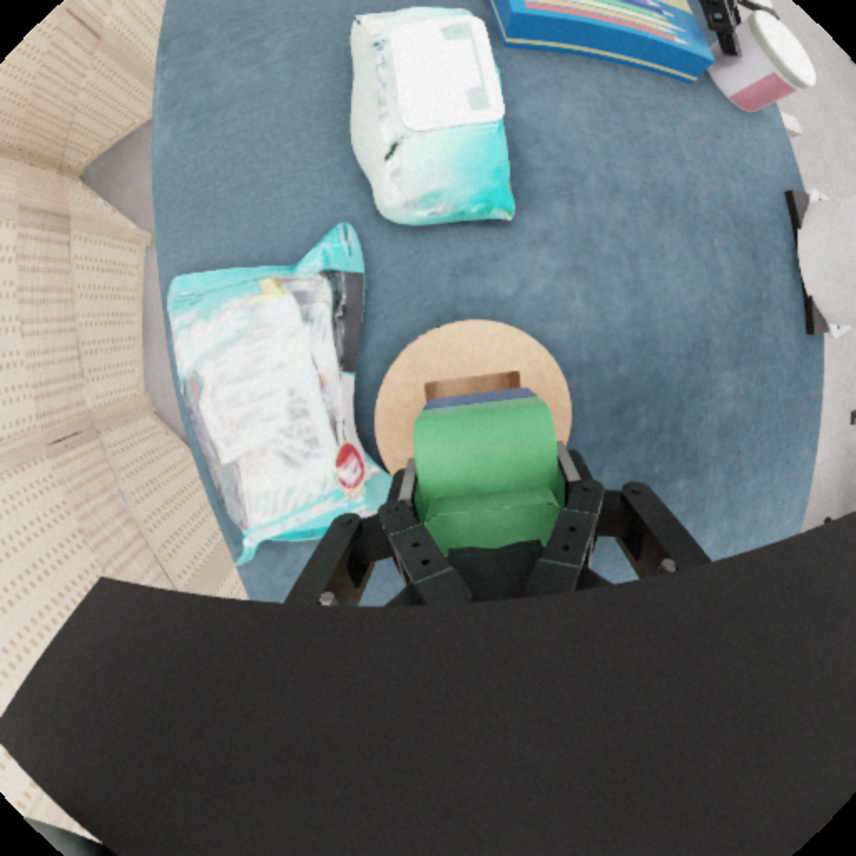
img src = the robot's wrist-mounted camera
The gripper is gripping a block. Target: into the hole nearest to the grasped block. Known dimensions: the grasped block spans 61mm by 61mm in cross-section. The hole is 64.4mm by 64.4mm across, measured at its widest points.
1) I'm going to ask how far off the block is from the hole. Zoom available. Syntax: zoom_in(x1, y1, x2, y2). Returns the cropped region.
zoom_in(390, 300, 600, 510)
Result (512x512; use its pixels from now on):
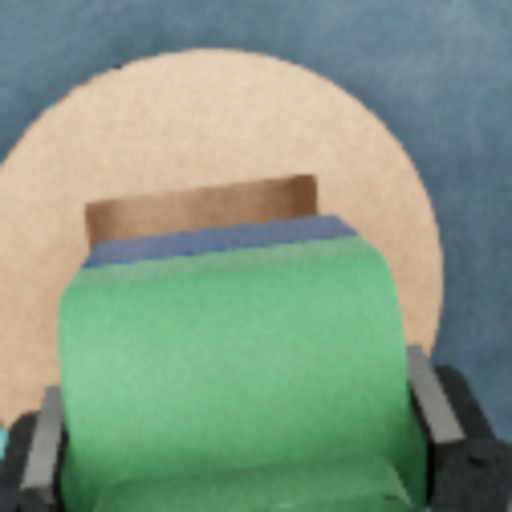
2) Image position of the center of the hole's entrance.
(213, 302)
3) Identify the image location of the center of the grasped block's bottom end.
(230, 345)
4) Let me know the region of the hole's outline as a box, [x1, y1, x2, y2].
[83, 173, 331, 426]
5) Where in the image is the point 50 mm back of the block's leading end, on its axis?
(237, 407)
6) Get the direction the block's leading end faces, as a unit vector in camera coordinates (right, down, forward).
[0.11, -0.22, 0.97]
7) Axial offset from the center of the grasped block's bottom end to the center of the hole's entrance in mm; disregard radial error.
Can't tell exactly at this size: about 12 to 39 mm. A closer look would settle it.
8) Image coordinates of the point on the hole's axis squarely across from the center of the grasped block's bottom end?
(230, 324)
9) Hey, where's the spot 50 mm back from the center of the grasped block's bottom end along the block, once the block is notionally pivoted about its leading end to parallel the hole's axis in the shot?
(277, 413)
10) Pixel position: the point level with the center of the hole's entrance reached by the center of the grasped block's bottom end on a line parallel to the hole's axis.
(214, 321)
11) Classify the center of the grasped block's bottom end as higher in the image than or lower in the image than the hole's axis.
lower
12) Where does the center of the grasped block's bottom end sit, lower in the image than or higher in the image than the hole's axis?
lower
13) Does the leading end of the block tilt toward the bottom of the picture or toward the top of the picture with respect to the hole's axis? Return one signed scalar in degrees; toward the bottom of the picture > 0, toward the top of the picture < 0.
1.3
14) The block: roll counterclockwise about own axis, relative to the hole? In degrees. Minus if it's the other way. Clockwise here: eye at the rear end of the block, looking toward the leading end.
0.8
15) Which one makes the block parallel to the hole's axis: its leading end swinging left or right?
left
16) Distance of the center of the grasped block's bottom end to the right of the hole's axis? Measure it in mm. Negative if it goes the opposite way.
0.3
